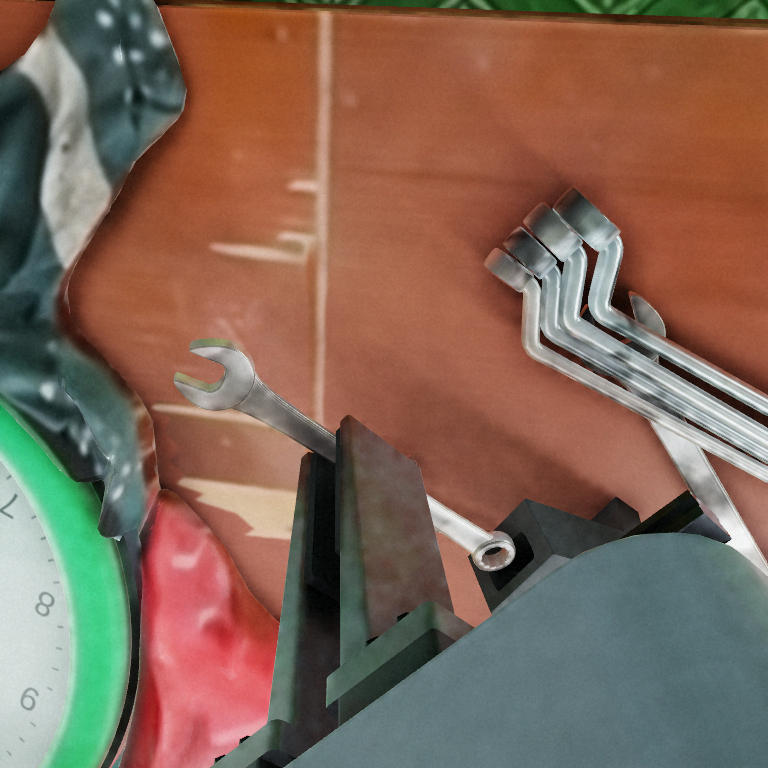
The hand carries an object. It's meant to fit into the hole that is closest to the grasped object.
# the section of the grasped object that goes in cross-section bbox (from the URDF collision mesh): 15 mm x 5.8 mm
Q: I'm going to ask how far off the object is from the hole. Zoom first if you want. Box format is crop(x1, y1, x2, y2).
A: crop(400, 450, 560, 610)
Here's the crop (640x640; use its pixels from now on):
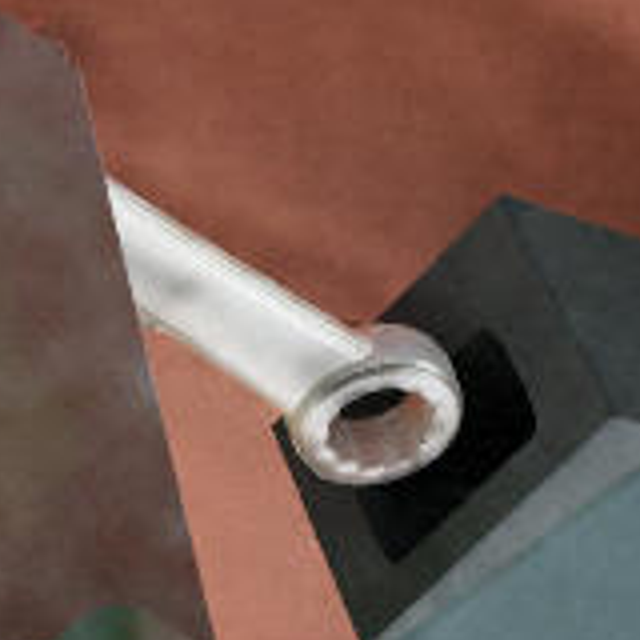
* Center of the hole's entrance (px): [440, 445]
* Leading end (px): [428, 440]
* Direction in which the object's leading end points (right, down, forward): [0.72, 0.52, 0.46]
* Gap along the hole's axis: 1.5 mm
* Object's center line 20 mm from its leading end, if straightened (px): [259, 394]
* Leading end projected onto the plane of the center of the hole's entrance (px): [440, 443]
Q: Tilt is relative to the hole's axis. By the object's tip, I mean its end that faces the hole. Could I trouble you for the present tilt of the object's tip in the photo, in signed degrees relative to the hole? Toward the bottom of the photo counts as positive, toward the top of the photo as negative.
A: +13°
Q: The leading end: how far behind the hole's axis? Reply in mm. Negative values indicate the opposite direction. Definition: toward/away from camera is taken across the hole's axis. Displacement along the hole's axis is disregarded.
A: 0.0
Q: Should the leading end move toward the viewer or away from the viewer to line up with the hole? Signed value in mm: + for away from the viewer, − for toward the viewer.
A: 0.0
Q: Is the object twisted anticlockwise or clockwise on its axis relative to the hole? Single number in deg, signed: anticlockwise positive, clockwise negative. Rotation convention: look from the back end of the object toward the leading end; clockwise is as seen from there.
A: 1
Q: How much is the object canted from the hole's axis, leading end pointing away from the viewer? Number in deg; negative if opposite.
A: 0
